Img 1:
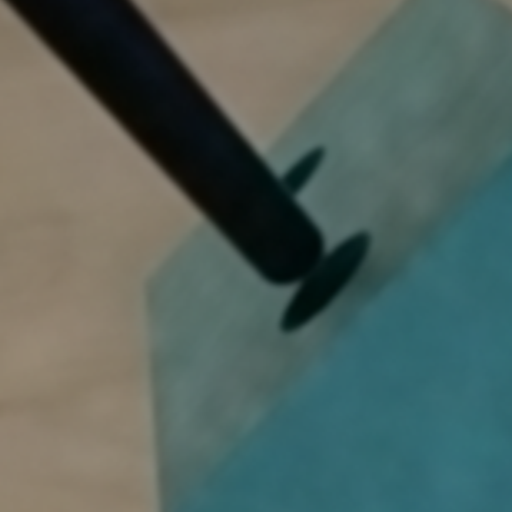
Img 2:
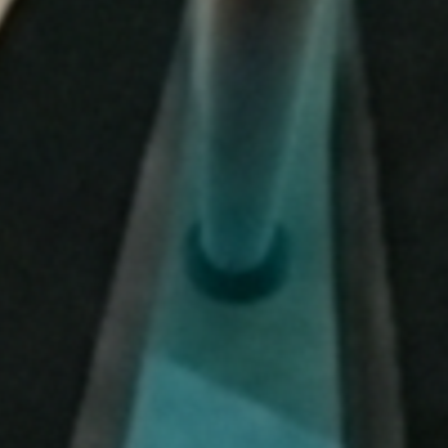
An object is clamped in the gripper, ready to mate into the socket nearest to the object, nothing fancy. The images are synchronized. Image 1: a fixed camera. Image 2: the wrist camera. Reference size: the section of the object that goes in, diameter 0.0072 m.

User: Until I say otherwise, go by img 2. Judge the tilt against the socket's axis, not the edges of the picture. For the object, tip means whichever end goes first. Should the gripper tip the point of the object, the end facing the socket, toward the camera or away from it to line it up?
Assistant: Toward the camera

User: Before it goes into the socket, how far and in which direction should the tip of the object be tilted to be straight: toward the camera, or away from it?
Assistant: 21.3° toward the camera
